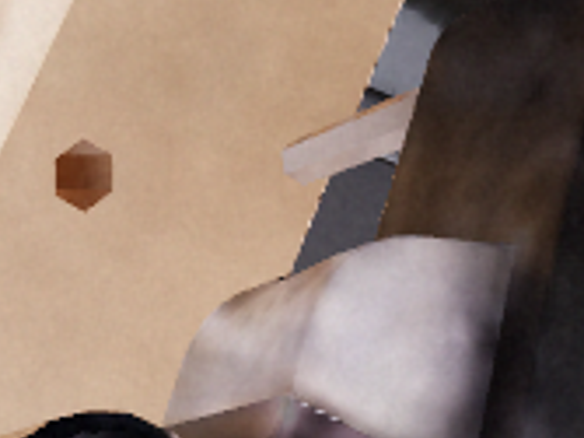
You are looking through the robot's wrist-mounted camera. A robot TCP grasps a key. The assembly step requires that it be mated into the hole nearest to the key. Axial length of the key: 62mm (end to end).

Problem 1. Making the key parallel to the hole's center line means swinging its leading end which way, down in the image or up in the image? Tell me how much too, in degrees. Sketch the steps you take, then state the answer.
Leading end at (300, 161)
10 mm back along its center line: (357, 139)
If it were straight, that would be at (360, 161)
The difference has a component of 21.7 px up in the image
At about 11.39 px/mm, that's 21.7 / 11.39 = 1.9 mm
Its tail end leans asin(1.9 / 10) = 11° that way, so its leading end points down in the image
Final answer: Up, 11 deg

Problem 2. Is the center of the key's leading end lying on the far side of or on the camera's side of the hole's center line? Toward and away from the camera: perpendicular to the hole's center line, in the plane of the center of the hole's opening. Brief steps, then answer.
Leading end at (300, 161), hole at (84, 175)
Gap along the axis ≈ 29.5 mm
Pushed straight in, it lands at (158, 163)
Its miss has a component of 74.3 px away from the camera
Scale that way ≈ 8.41 px/mm
Offset = 74.3 / 8.41 = 8.8 mm
Final answer: Far side
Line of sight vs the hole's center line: 24 deg
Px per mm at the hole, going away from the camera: 8.7
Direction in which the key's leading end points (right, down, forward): [-0.52, 0.23, 0.82]
